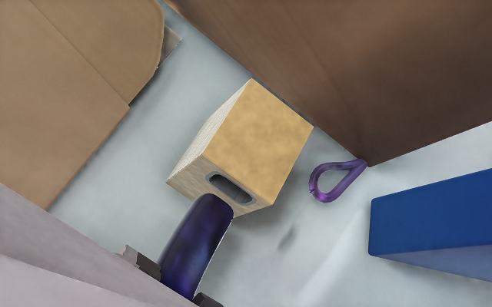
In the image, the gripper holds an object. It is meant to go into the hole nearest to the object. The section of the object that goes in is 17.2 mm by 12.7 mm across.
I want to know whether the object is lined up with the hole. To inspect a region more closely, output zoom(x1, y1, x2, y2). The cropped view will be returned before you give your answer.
zoom(150, 157, 300, 307)
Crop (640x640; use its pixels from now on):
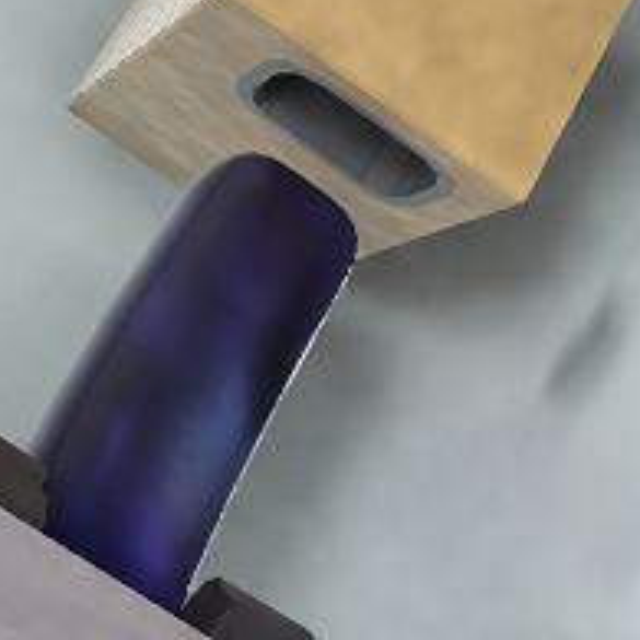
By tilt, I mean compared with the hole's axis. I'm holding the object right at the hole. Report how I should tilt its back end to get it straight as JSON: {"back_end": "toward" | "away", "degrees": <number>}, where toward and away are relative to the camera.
{"back_end": "away", "degrees": 4}
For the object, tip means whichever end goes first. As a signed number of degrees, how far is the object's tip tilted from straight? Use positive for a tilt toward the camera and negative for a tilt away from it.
-4°
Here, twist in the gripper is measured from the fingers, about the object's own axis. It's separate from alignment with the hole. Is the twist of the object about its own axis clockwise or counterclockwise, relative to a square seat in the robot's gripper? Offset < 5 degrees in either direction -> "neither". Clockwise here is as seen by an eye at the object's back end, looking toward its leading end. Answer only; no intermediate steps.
neither
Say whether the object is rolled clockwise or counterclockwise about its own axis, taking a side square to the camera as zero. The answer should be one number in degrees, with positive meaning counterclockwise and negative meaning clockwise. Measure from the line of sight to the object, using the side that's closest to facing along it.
-14
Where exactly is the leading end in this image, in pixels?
(292, 186)
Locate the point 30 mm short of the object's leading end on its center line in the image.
(134, 459)
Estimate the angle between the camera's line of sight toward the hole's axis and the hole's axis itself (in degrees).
68 degrees
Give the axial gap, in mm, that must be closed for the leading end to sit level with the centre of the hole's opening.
7.0 mm
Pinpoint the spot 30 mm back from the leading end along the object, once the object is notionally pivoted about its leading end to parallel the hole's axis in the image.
(129, 462)
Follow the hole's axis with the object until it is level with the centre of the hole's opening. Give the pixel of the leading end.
(327, 127)
